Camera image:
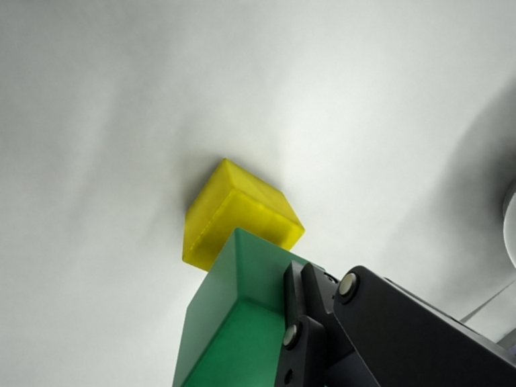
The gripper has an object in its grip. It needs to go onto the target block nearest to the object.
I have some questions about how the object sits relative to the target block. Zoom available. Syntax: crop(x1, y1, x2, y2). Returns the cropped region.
crop(90, 77, 400, 387)
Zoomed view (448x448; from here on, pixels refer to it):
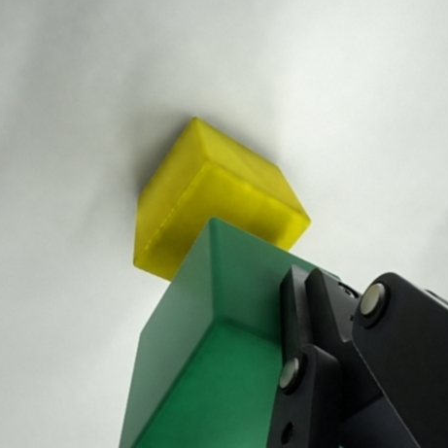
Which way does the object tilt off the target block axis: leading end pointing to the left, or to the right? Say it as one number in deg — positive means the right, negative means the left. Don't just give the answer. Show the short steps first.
Leading end at (239, 304)
30 mm back along its center line: (250, 374)
If it were straight, that would be at (259, 383)
The difference has a component of 7.0 px to the left
At about 3.73 px/mm, that's 7.0 / 3.73 = 1.9 mm
Its back end leans asin(1.9 / 30) = 4° that way, so its leading end points to the right
Final answer: 4
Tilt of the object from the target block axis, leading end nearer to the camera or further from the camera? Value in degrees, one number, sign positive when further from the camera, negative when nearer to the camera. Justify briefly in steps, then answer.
If it were straight, the object would be seen about 45° from end-on
It's seen about 37° from end-on
Its back end leans 45 - 37 = 8° nearer to the camera, so its leading end points further from the camera
Final answer: 8
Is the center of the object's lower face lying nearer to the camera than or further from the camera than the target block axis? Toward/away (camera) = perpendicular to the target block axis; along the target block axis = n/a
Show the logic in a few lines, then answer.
Leading end at (239, 304), target block at (224, 244)
Gap along the axis ≈ 21.3 mm
Pushed straight on, it lands at (229, 264)
Its miss has a component of 20.4 px further from the camera
Scale that way ≈ 2.15 px/mm
Offset = 20.4 / 2.15 = 9.5 mm
Final answer: further
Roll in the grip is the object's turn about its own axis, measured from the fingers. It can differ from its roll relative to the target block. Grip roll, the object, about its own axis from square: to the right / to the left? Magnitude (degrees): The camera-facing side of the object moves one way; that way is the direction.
left, 1°
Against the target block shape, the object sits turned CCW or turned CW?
CCW
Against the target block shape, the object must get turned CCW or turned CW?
CW
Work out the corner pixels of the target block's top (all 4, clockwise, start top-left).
(205, 161), (314, 222), (239, 312), (130, 267)
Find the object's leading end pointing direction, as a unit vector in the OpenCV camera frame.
[-0.10, -0.32, 0.94]
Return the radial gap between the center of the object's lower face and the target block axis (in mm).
9.5 mm
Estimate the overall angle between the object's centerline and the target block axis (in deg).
8°
